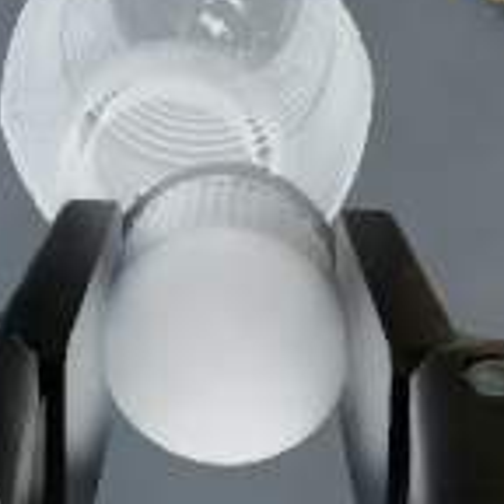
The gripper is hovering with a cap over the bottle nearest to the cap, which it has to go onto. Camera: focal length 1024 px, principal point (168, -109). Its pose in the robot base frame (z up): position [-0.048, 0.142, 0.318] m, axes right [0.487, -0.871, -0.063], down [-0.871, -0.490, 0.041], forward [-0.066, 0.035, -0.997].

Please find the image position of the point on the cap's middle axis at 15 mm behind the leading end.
(223, 341)
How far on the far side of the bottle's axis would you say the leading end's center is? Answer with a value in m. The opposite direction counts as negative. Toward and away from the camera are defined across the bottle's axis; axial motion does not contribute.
0.0074
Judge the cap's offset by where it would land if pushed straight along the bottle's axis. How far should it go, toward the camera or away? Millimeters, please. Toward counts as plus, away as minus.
+7.4 mm
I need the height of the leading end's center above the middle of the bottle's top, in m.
0.0047 m
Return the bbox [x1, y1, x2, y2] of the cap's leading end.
[106, 158, 343, 387]
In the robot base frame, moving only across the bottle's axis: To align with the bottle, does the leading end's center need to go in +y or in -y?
+y
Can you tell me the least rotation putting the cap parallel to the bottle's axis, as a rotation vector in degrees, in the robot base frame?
[-1, 2, 0]
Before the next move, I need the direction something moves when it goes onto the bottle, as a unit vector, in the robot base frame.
[0.00, 0.00, -1.00]
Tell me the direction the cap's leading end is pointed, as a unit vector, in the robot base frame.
[0.03, 0.02, -1.00]
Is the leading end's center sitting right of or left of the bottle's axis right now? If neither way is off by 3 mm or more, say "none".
right
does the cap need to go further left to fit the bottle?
yes
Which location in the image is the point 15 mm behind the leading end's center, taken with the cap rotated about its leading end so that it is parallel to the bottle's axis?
(223, 335)
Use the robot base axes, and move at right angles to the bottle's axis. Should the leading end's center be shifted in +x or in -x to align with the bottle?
+x
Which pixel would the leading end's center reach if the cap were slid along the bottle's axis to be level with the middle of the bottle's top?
(224, 258)
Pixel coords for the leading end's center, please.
(224, 274)
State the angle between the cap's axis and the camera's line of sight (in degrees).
25 degrees
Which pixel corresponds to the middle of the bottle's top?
(167, 189)
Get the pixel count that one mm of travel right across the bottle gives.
8.3
